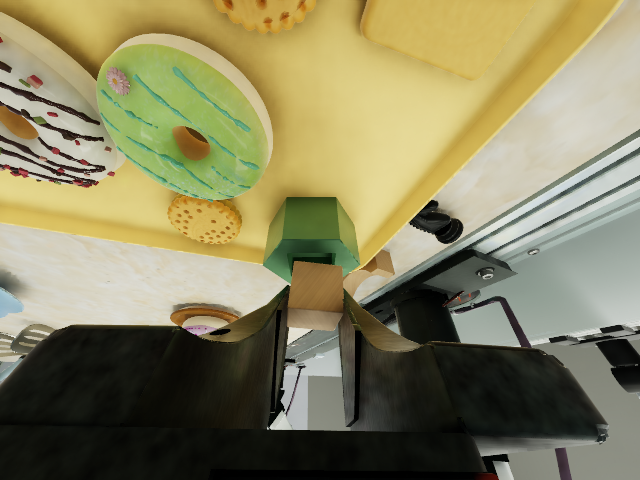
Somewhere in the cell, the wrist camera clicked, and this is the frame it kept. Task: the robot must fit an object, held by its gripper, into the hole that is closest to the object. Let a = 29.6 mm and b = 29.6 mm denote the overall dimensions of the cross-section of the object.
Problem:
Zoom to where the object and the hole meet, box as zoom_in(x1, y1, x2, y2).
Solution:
zoom_in(260, 190, 410, 340)
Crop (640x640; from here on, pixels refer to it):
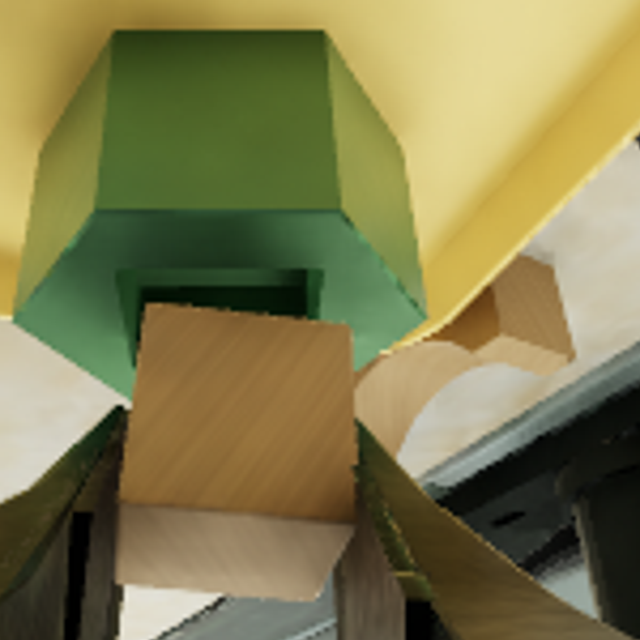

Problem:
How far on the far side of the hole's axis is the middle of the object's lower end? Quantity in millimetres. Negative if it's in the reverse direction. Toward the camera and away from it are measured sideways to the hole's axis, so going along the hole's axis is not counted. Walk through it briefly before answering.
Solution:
Leading end at (238, 365), hole at (221, 323)
Gap along the axis ≈ 11.1 mm
Pushed straight in, it lands at (237, 303)
Its miss has a component of 19.9 px to the near side
Scale that way ≈ 3.22 px/mm
Offset = 19.9 / 3.22 = 6.2 mm
Final answer: -6.2

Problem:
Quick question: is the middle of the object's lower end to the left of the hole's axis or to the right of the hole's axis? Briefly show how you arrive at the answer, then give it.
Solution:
Leading end at (238, 365), hole at (221, 323)
Gap along the axis ≈ 11.1 mm
Pushed straight in, it lands at (237, 303)
Its miss has a component of 16.6 px right
Scale that way ≈ 6.15 px/mm
Offset = 16.6 / 6.15 = 2.7 mm
Final answer: Right

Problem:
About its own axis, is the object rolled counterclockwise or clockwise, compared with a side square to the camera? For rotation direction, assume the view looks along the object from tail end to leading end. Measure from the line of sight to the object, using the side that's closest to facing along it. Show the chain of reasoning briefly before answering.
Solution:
Across its leading end, its midline runs from (141, 355) to (333, 375)
Square to the camera, that would run from (141, 359) to (334, 370)
So it's rolled about 5° clockwise
Final answer: Clockwise

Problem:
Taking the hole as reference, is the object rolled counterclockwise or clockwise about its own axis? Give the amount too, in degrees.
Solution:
Clockwise, 7 degrees

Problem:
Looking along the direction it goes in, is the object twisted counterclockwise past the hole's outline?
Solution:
No.

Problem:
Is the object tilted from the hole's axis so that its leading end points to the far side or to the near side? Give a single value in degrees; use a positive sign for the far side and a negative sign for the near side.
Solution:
3

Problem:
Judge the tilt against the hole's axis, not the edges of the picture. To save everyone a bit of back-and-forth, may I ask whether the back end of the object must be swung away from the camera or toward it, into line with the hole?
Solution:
Away

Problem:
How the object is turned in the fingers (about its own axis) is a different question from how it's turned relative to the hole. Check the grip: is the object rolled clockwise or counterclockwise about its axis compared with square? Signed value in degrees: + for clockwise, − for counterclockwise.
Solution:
6

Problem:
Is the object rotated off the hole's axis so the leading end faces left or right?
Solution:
Right

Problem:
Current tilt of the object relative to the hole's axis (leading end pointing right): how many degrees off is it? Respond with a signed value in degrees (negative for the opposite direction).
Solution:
3

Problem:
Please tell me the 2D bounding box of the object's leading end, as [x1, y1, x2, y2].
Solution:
[137, 298, 353, 421]

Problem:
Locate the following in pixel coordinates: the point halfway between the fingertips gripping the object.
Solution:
(234, 401)

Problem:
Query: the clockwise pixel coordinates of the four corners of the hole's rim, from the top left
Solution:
(113, 269), (325, 268), (311, 368), (132, 370)

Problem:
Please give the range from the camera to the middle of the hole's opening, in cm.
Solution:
15.5 cm

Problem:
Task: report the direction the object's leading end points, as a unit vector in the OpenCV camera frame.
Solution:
[0.04, -0.75, 0.65]
